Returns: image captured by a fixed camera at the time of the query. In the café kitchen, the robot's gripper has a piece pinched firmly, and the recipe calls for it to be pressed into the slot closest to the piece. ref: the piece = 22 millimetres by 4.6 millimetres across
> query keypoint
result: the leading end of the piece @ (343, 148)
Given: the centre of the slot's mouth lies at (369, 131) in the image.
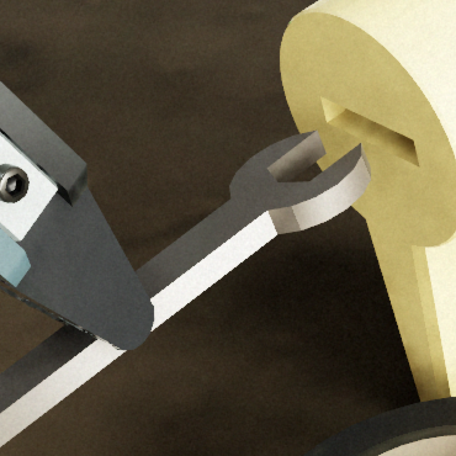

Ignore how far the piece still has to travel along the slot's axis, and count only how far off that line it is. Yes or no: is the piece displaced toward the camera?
Yes

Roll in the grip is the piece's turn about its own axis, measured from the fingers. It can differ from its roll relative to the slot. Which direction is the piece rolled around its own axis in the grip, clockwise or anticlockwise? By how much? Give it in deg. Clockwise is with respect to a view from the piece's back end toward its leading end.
0°

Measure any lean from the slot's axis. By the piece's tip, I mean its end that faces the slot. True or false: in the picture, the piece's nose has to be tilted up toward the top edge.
False

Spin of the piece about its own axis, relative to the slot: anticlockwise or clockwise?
anticlockwise

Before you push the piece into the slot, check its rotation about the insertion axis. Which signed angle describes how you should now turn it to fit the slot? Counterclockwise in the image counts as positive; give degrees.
-8°
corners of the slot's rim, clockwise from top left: (320, 96), (413, 140), (419, 167), (326, 122)
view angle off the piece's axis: 63°
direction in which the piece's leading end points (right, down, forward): [0.70, -0.56, 0.45]
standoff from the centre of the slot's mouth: 6.6 mm
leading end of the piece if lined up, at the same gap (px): (338, 151)
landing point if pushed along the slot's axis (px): (374, 127)
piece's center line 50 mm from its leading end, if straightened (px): (97, 312)
